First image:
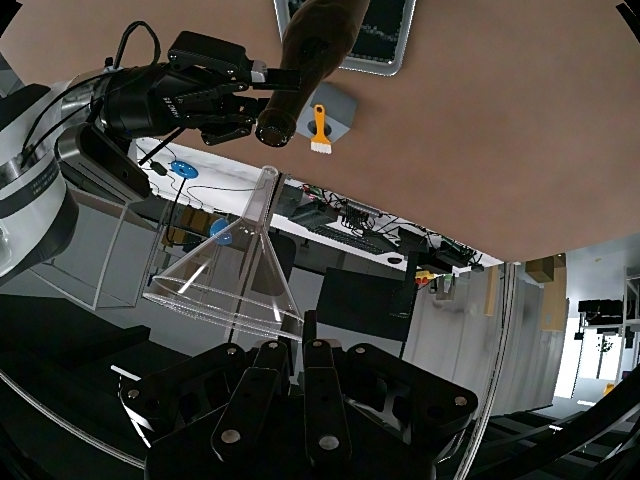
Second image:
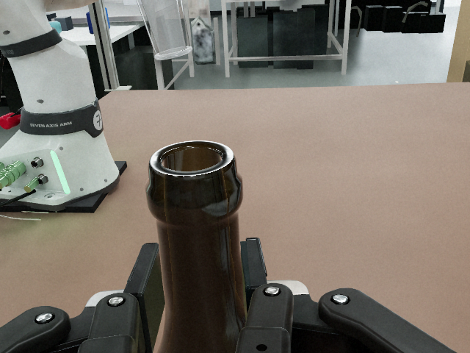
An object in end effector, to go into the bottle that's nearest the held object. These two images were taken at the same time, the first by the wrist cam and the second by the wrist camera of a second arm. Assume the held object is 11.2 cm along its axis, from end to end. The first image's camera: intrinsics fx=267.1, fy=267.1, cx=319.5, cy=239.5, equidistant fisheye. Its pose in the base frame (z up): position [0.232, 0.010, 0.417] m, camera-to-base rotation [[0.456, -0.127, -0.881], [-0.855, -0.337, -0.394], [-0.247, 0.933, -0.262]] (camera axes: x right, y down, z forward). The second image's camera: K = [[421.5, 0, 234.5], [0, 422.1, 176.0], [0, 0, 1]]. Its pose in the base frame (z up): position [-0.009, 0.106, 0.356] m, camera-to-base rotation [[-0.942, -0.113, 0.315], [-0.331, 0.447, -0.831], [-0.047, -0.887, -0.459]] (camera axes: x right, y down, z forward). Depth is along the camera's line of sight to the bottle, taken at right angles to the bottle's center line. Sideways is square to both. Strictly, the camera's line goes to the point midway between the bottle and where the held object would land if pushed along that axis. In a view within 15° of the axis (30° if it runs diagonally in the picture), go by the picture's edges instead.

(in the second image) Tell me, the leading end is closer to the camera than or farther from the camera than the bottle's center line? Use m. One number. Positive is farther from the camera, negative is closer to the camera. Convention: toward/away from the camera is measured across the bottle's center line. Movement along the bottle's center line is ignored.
0.0104
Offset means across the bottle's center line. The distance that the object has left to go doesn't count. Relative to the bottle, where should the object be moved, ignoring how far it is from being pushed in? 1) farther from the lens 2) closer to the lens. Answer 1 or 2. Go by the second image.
2
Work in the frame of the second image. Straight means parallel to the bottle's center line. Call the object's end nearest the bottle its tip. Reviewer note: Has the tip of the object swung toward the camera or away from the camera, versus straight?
The tip has swung 4° toward the camera.
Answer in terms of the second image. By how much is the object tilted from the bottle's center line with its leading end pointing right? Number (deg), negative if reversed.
9
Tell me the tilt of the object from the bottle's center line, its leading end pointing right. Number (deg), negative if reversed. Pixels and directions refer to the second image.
9
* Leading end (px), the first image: x=270, y=170
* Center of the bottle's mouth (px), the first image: x=271, y=137
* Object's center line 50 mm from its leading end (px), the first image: x=249, y=230
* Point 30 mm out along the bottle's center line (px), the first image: x=258, y=168
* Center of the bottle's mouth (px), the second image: x=191, y=157
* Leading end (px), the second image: x=174, y=55
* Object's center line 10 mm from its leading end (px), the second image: x=165, y=22
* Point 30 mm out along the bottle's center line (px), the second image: x=182, y=65
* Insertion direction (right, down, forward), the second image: [0.05, 0.89, 0.46]
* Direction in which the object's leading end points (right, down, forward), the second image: [0.21, 0.89, 0.42]
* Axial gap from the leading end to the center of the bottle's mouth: 0.0309 m
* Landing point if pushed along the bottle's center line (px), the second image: x=184, y=145
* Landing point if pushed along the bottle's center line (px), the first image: x=283, y=137
